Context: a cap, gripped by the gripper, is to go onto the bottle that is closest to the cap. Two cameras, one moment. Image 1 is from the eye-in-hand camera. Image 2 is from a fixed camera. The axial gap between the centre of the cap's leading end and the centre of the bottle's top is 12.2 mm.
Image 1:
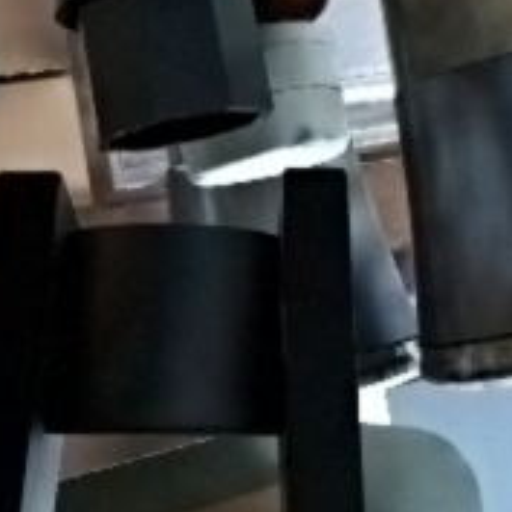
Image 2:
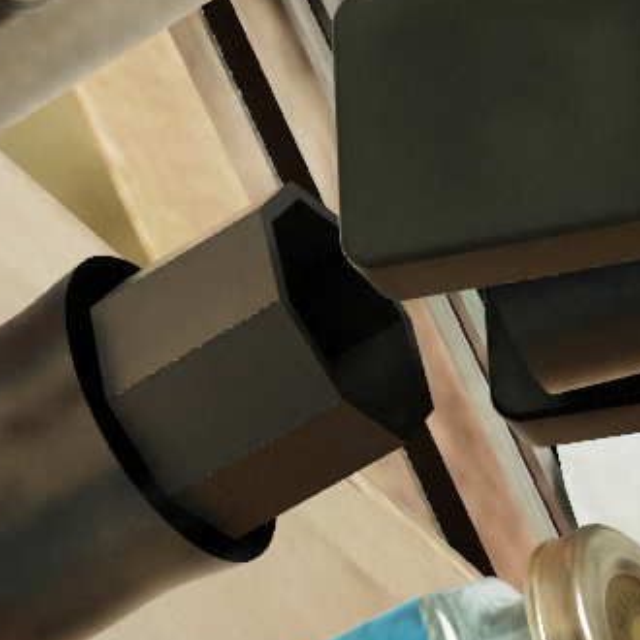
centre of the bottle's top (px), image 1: (184, 131)
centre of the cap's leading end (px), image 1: (177, 242)
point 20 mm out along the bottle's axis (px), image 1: (215, 305)
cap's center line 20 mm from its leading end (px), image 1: (167, 431)
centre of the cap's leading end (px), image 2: (499, 226)
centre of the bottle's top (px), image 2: (348, 309)
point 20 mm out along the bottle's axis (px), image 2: (574, 179)
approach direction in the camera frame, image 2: [-0.81, 0.49, 0.32]
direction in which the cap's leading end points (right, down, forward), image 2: [-0.93, 0.33, 0.19]
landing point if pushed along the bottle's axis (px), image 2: (364, 304)
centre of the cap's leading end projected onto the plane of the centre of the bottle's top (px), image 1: (159, 138)
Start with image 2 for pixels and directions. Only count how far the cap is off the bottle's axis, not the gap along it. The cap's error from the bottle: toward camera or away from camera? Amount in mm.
Away from camera, 3.4 mm.
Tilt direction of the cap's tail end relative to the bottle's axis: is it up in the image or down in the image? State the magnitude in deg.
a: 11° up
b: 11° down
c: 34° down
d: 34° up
b
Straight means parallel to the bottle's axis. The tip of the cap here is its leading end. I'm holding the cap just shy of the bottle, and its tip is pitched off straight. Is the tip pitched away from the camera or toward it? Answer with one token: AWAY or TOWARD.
TOWARD
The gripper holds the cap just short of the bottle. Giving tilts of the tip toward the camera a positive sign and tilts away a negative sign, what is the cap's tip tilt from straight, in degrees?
+8°
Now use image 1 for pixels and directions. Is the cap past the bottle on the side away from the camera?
Yes
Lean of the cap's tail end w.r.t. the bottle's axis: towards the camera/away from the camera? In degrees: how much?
towards, 5°
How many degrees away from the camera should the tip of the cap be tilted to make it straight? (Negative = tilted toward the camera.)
-5°
